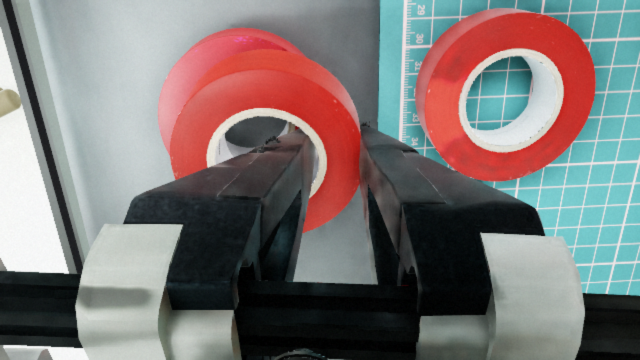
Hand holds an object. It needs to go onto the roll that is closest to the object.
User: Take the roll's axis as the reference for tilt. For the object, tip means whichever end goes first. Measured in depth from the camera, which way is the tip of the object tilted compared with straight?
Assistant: Toward the camera

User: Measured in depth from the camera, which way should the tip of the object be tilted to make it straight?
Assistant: Away from the camera
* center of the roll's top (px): (243, 123)
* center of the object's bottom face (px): (272, 135)
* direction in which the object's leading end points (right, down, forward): [-0.01, -0.54, 0.84]
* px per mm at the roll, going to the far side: 2.7
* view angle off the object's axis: 27.8°
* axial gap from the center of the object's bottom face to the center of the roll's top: 8.3 mm
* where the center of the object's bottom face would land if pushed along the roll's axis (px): (273, 127)
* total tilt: 8.5°
